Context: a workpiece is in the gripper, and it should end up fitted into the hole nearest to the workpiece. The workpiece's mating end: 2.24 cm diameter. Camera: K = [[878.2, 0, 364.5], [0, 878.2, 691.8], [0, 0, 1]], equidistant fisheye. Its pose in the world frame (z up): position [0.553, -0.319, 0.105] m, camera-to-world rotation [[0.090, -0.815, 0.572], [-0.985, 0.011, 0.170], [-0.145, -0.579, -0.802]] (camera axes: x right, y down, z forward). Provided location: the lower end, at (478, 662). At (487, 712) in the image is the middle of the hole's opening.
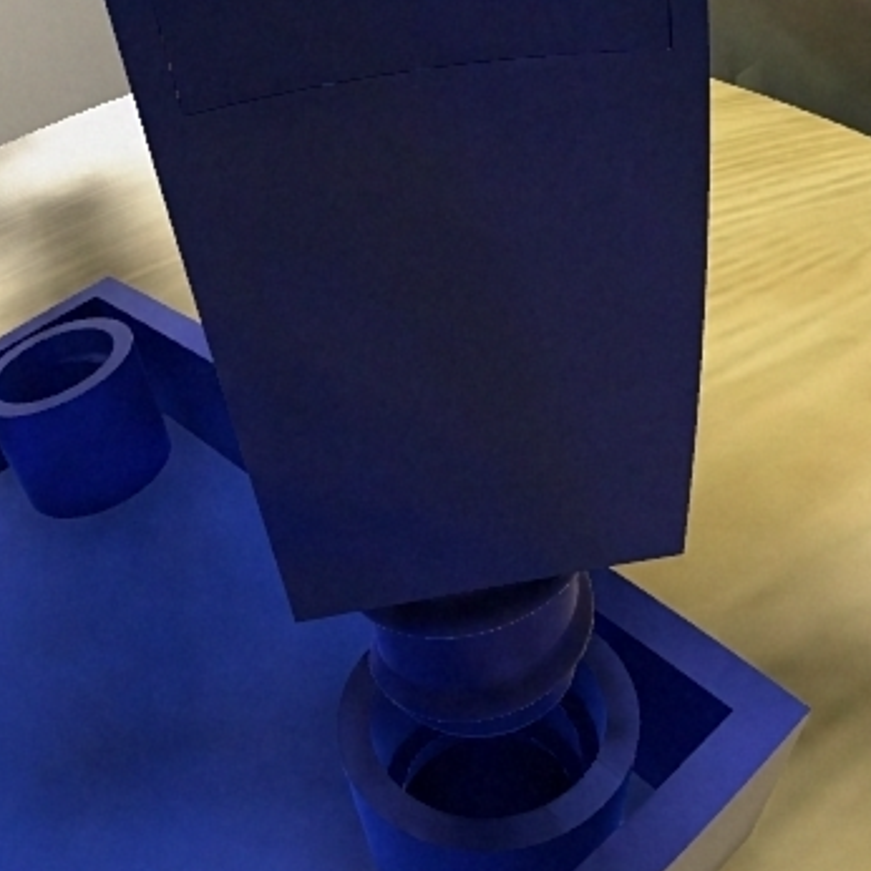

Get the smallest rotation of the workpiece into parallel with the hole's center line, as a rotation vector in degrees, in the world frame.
[1, -4, 0]
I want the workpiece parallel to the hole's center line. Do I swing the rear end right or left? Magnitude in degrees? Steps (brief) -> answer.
Lower end at (478, 662)
50 mm back along its center line: (419, 189)
If it were straight, that would be at (436, 203)
The difference has a component of 16.1 px left
At about 14.83 px/mm, that's 16.1 / 14.83 = 1.1 mm
Its rear end leans asin(1.1 / 50) = 1° that way, so its lower end points right
Final answer: Right, 1°
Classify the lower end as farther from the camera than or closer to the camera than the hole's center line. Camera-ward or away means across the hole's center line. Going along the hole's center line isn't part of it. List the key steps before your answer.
Lower end at (478, 662), hole at (487, 712)
Gap along the axis ≈ 1.7 mm
Pushed straight in, it lands at (479, 672)
Its miss has a component of 40.7 px farther from the camera
Scale that way ≈ 7.78 px/mm
Offset = 40.7 / 7.78 = 5.2 mm
Final answer: Farther
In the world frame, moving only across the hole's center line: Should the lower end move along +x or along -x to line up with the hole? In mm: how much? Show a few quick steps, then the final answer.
Move right ≈ 0.6 mm, along [0.06, -1.00, 0.00]
Move farther from the camera ≈ -5.2 mm, along [1.00, 0.06, 0.00]
x: 0.6 × 0.06 + -5.2 × 1.0 = -5.2 mm
Final answer: -x, 5.2 mm
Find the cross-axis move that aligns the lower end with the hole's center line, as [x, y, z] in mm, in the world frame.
[-5.2, -0.9, 0.0]
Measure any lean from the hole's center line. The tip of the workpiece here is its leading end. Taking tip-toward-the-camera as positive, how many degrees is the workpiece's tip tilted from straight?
4 degrees
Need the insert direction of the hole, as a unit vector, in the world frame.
[0.00, 0.00, -1.00]
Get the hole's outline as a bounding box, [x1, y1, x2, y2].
[370, 621, 606, 818]
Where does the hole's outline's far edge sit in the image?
(481, 620)
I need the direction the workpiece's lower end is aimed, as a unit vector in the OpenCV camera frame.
[0.16, 0.63, 0.76]
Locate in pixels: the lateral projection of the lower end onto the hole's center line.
(486, 702)
